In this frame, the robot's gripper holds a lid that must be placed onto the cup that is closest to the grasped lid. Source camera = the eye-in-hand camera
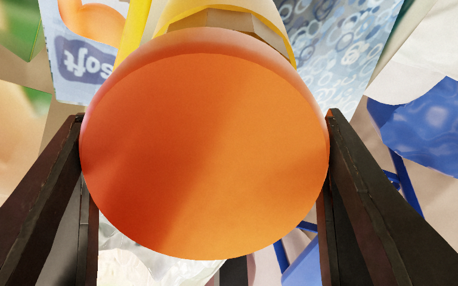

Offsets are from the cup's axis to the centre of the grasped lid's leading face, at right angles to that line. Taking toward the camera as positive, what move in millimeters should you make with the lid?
-3 mm
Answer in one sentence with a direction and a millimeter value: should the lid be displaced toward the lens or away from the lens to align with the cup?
It should be displaced 3 mm away from the lens.
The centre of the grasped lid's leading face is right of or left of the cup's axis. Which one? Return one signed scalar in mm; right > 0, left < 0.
-4
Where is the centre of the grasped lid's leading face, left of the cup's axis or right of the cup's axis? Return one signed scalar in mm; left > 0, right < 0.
+4
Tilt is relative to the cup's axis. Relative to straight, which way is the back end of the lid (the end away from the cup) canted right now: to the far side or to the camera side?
Camera side
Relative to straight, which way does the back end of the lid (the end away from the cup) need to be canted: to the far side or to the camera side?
Far side
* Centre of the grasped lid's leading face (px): (207, 135)
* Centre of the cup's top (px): (220, 106)
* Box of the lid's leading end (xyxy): [99, 26, 313, 218]
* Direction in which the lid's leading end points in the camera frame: [-0.04, -0.47, 0.88]
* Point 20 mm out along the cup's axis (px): (219, 137)
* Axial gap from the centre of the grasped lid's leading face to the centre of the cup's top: 23 mm
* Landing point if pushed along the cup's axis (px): (209, 99)
